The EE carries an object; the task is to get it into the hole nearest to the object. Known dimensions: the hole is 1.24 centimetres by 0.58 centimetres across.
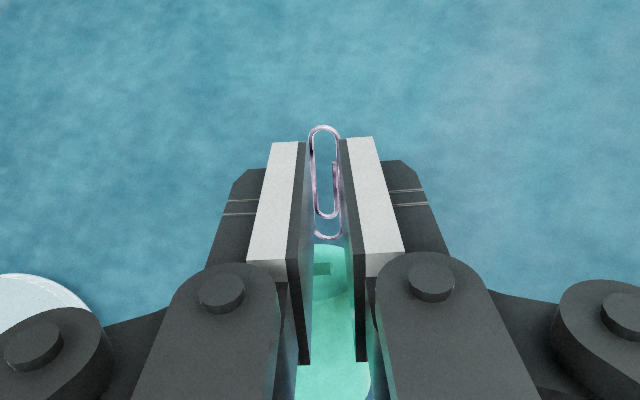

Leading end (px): (328, 240)
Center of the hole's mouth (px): (307, 269)
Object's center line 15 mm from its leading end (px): (324, 185)
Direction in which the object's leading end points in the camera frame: [0.06, 0.83, 0.56]
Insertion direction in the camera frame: [0.07, 0.93, 0.35]
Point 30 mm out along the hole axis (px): (295, 143)
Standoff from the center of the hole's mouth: 6.3 mm
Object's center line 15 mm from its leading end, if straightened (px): (324, 178)
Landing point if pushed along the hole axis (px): (330, 263)

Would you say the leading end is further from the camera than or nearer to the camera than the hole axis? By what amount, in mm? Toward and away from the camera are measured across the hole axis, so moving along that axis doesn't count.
1.8 mm further

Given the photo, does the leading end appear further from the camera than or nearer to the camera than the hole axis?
Further

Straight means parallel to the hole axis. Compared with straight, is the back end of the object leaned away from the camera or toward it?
Toward the camera

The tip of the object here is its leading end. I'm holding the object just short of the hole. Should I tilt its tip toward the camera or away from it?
Toward the camera.

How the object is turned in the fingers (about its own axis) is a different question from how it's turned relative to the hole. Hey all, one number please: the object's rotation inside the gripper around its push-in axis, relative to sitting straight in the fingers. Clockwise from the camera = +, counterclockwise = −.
12°

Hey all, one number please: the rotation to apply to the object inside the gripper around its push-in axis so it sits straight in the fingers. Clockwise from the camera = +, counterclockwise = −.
-12°

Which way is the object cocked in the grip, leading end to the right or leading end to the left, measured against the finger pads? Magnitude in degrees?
0°

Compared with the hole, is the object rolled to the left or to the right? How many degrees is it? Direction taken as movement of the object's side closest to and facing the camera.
13° left

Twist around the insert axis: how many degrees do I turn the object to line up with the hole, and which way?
13°, counterclockwise
